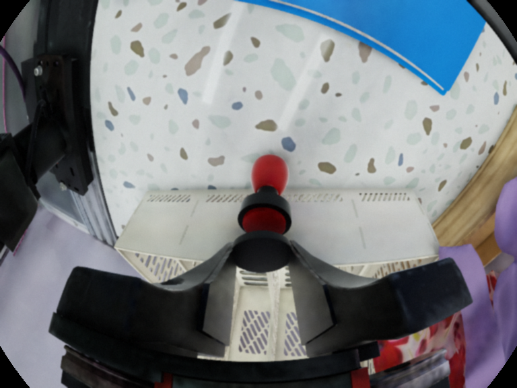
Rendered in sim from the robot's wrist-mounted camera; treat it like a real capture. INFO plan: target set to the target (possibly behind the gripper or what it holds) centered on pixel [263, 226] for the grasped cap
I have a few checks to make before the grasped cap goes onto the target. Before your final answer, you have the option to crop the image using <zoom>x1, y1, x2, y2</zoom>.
<zoom>200, 200, 300, 300</zoom>
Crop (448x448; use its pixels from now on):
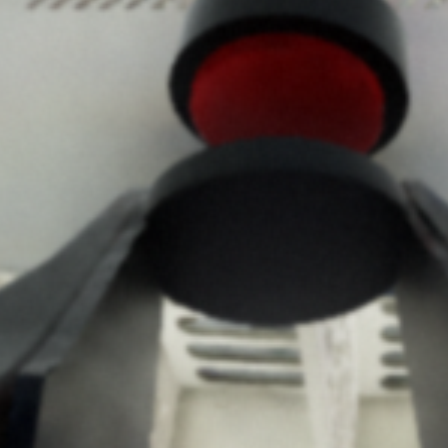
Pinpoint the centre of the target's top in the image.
(285,119)
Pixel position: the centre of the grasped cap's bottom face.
(275,223)
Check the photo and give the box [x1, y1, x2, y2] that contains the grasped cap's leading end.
[141, 133, 408, 293]
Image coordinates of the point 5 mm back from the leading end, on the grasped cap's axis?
(275,250)
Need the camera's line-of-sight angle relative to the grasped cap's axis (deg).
53.7
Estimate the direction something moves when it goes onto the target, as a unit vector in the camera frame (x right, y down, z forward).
[0.11, -0.66, 0.74]
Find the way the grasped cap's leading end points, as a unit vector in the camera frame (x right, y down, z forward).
[-0.01, -0.62, 0.79]
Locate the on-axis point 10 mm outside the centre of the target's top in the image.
(279,169)
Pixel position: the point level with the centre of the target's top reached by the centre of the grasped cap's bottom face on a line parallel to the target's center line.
(285,131)
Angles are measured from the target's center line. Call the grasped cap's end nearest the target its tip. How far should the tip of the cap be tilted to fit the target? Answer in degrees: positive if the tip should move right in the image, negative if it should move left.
+6.4°
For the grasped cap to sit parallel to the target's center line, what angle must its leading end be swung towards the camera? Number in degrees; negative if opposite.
3.9
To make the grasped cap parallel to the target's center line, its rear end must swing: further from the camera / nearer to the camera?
Further
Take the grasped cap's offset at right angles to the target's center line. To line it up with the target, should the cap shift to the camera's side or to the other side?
the camera's side
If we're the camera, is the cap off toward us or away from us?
away from us
